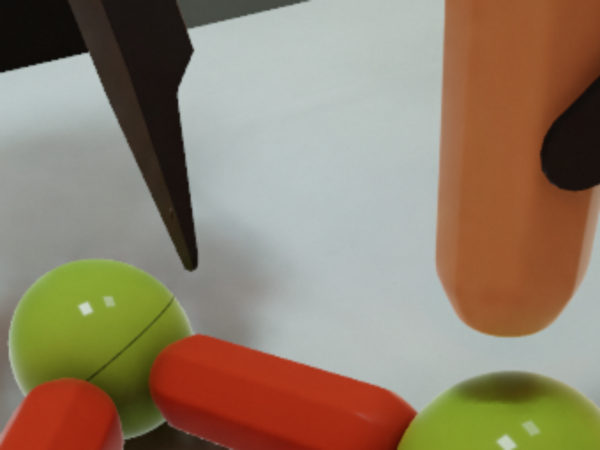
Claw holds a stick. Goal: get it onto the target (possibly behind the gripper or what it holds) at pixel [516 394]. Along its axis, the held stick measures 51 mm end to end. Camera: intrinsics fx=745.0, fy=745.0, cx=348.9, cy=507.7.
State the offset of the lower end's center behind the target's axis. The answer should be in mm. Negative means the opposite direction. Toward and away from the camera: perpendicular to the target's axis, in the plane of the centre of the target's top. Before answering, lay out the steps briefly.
Lower end at [505, 313], target at [516, 394]
Gap along the axis ≈ 8.4 mm
Pushed straight on, it lands at [501, 367]
Its miss has a component of 26.3 px away from the viewer
Scale that way ≈ 4.41 px/mm
Offset = 26.3 / 4.41 = 6.0 mm
Answer: 6.0
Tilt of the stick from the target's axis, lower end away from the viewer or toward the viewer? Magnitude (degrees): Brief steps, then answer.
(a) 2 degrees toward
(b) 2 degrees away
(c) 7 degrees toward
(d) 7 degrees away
Lower end at [505, 313]
30 mm back along its center line: [536, 49]
If it were straight, that would be at [526, 51]
The difference has a component of 2.4 px away from the viewer
At about 2.89 px/mm, that's 2.4 / 2.89 = 0.8 mm
Its upper end leans asin(0.8 / 30) = 2° that way, so its lower end points toward the viewer
Answer: a
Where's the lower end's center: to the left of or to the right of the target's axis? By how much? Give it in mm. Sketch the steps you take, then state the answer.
Lower end at [505, 313], target at [516, 394]
Gap along the axis ≈ 8.4 mm
Pushed straight on, it lands at [501, 367]
Its miss has a component of 17.9 px to the left
Scale that way ≈ 7.56 px/mm
Offset = 17.9 / 7.56 = 2.4 mm
Answer: 2.4 mm left
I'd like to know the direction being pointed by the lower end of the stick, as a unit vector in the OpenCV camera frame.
[0.04, 0.72, 0.70]
